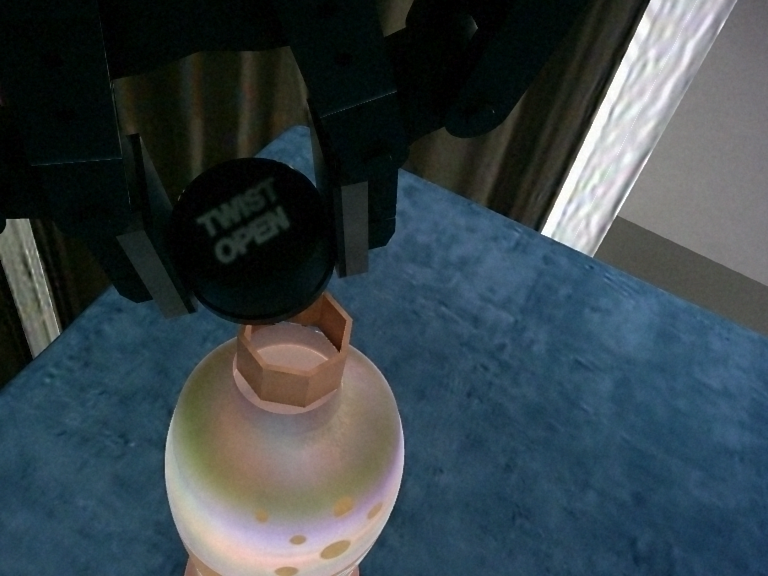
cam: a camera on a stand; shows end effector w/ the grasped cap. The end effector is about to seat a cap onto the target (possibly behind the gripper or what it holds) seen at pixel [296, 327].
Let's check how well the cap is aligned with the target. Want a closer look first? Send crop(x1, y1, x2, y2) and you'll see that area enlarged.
crop(100, 150, 420, 470)
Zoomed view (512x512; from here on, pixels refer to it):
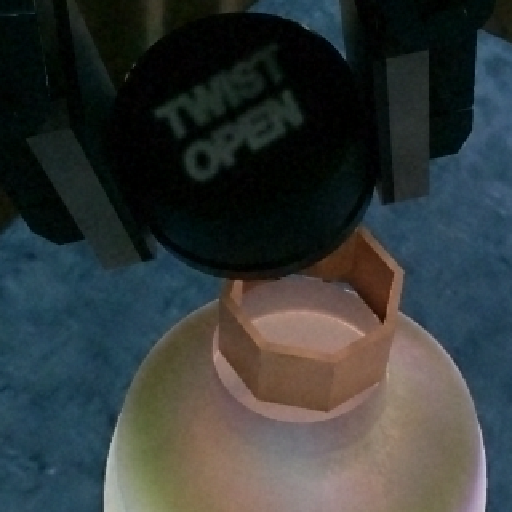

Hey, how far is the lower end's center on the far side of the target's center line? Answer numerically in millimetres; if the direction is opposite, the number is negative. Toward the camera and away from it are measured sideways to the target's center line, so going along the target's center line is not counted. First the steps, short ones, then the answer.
Lower end at (257, 171), target at (314, 283)
Gap along the axis ≈ 16.9 mm
Pushed straight on, it lands at (252, 247)
Its miss has a component of 30.5 px to the far side
Scale that way ≈ 5.39 px/mm
Offset = 30.5 / 5.39 = 5.7 mm
So: +5.7

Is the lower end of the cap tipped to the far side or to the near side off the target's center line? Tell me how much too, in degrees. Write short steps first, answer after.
Lower end at (257, 171)
10 mm back along its center line: (246, 135)
If it were straight, that would be at (260, 121)
The difference has a component of 13.0 px to the near side
At about 5.53 px/mm, that's 13.0 / 5.53 = 2.4 mm
Its back end leans asin(2.4 / 10) = 14° that way, so its lower end points to the far side
So: far side, 14°

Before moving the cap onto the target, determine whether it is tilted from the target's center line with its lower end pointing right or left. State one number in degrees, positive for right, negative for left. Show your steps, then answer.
Lower end at (257, 171)
10 mm back along its center line: (246, 135)
If it were straight, that would be at (260, 121)
The difference has a component of 12.0 px left
At about 7.75 px/mm, that's 12.0 / 7.75 = 1.5 mm
Its back end leans asin(1.5 / 10) = 9° that way, so its lower end points right
So: +9

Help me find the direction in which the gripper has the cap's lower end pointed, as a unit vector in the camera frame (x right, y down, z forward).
[-0.01, 0.44, 0.90]

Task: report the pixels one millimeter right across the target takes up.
6.9
